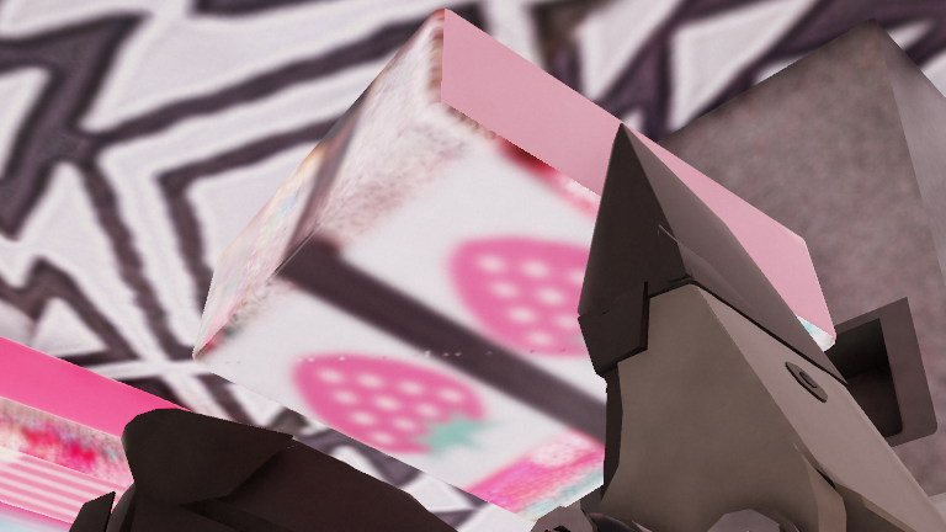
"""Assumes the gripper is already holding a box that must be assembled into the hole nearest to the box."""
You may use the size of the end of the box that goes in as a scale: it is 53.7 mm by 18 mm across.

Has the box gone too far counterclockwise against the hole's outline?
Yes
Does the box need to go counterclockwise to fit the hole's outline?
No
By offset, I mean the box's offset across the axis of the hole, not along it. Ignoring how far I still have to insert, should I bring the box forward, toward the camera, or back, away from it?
I should bring it back.
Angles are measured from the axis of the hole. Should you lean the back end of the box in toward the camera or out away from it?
toward
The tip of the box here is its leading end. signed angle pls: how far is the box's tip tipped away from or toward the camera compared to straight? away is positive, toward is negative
-6°
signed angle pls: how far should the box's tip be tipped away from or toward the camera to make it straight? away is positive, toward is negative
+6°
